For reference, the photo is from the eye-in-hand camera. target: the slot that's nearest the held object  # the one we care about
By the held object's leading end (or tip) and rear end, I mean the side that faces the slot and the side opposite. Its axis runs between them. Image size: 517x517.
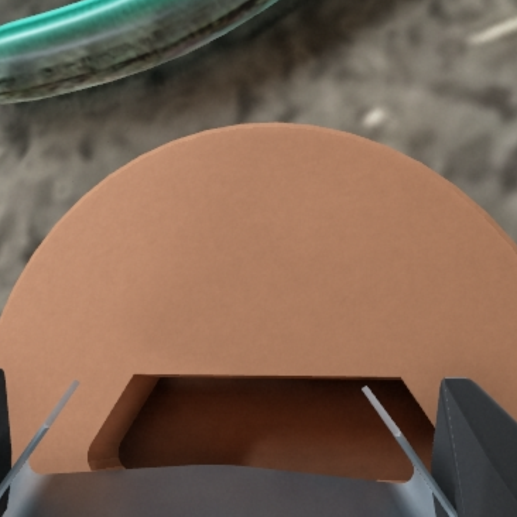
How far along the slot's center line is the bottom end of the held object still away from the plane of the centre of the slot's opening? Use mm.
Can't tell exactly when looking along the axis: roughly 12 to 27 mm. A look from the side would settle it.
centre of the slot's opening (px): (263, 428)
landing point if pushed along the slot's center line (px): (242, 431)
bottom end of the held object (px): (219, 433)
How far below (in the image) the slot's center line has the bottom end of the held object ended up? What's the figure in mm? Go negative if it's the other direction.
0.4
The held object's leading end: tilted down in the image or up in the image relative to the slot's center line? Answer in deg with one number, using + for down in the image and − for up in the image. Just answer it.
-11.7
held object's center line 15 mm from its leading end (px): (220, 468)
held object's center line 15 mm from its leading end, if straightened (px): (190, 436)
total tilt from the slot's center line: 16.5°
